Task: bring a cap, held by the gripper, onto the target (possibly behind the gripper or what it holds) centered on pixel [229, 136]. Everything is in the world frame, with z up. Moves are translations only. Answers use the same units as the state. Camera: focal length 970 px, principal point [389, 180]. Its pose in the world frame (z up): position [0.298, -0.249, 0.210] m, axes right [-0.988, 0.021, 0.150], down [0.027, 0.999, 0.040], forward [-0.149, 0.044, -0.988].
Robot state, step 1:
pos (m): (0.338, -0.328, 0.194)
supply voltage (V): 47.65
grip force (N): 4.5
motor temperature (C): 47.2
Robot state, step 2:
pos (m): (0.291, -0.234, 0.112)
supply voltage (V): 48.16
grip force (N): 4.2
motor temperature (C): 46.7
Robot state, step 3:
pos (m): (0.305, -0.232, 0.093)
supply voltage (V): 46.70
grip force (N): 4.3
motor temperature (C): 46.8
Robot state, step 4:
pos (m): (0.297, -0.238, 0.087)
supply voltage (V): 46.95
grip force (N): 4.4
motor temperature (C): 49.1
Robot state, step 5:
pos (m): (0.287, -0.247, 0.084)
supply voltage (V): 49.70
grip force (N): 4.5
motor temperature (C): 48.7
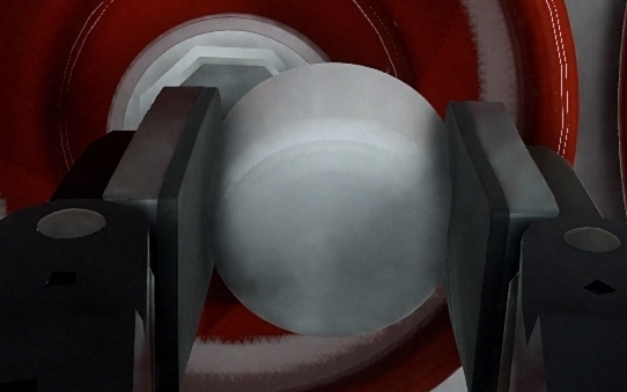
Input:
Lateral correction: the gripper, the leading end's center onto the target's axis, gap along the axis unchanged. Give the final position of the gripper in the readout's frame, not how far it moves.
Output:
(0.300, -0.253, 0.084)
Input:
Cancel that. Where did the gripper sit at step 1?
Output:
(0.338, -0.328, 0.194)
